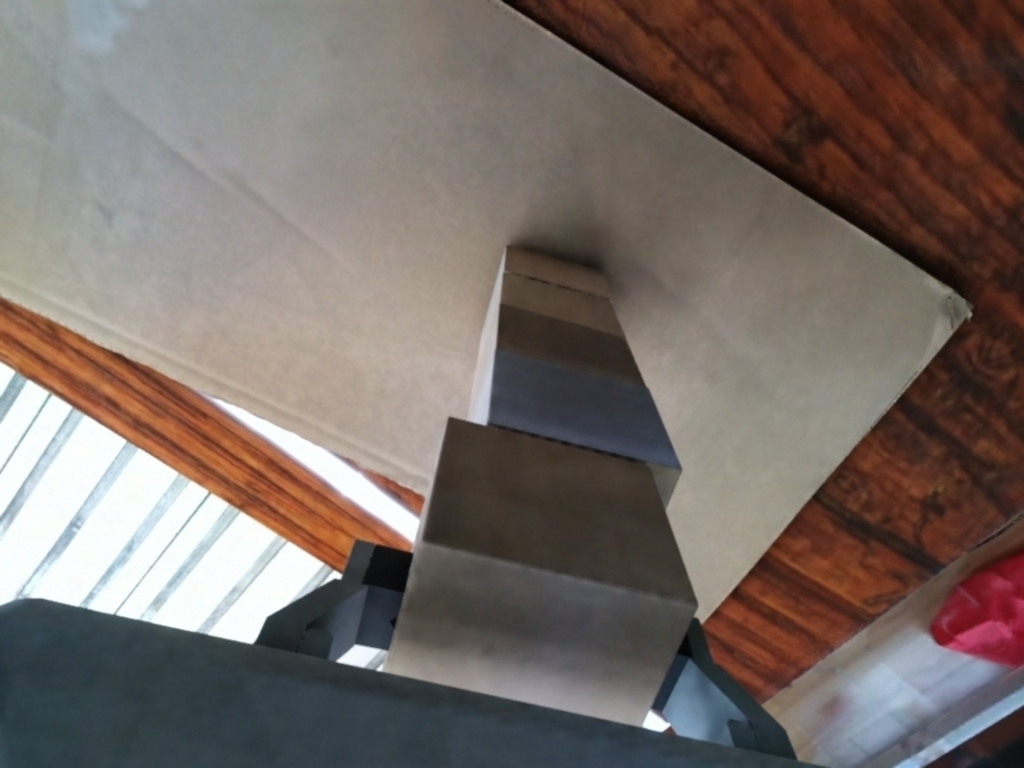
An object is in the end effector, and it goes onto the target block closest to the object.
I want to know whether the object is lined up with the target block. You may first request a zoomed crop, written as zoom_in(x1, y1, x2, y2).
zoom_in(210, 218, 760, 768)
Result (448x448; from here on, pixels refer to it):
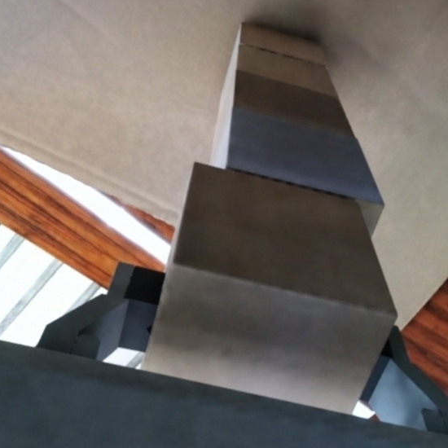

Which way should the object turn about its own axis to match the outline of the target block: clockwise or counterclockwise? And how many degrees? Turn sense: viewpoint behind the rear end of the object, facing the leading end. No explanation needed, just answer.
1° counterclockwise

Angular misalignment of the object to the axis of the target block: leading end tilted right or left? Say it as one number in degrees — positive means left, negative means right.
1

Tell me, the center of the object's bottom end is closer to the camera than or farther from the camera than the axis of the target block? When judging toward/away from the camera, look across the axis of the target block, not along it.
closer

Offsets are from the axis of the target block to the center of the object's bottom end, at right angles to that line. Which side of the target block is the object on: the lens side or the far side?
the lens side

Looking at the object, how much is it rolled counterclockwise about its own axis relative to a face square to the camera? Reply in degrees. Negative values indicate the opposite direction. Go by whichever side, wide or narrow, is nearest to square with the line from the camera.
-17
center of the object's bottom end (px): (253, 253)
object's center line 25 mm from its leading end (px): (254, 297)
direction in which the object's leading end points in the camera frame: [0.00, -0.38, 0.93]
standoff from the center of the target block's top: 3.3 mm
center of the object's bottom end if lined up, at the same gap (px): (282, 261)
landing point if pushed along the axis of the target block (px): (253, 248)
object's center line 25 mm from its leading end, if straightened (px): (253, 298)
